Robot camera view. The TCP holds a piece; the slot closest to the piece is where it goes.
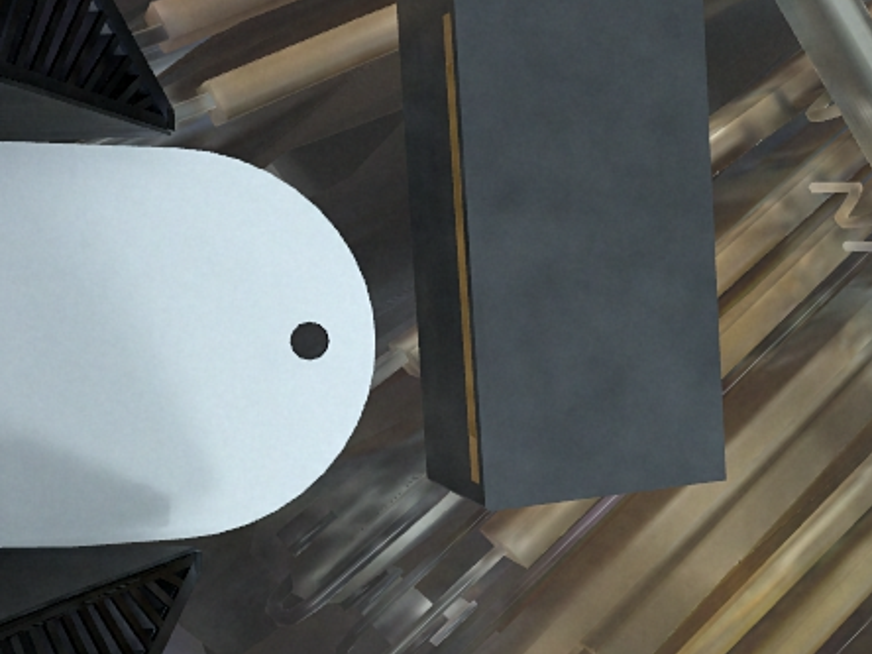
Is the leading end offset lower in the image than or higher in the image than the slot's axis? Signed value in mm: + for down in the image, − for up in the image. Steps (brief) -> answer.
Leading end at (374, 339), slot at (461, 251)
Gap along the axis ≈ 12.3 mm
Pushed straight in, it lands at (462, 333)
Its miss has a component of 81.7 px down in the image
Scale that way ≈ 7.21 px/mm
Offset = 81.7 / 7.21 = 11.3 mm
=> 11.3
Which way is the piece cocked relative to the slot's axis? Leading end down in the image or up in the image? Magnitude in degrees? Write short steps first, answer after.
Leading end at (374, 339)
30 mm back along its center line: (138, 344)
If it were straight, that would be at (138, 358)
The difference has a component of 14.3 px up in the image
At about 7.87 px/mm, that's 14.3 / 7.87 = 1.8 mm
Its back end leans asin(1.8 / 30) = 3° that way, so its leading end points down in the image
=> 3° down
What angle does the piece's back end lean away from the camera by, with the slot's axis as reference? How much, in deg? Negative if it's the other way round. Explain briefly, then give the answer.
If it were straight, the piece would be seen about 77° from end-on
It's seen about 76° from end-on
Its back end leans 77 - 76 = 1° closer to the camera, so its leading end points farther from the camera
=> -1
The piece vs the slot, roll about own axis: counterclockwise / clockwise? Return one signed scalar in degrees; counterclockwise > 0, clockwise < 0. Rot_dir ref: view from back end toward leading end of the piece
4
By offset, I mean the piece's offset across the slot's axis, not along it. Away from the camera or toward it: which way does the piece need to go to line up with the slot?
toward
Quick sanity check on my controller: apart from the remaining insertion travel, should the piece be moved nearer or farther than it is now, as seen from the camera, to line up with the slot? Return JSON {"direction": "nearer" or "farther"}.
{"direction": "nearer"}
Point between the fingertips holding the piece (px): (94, 342)
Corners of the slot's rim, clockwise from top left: (446, 63), (452, 60), (475, 437), (469, 435)
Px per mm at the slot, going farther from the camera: 2.1
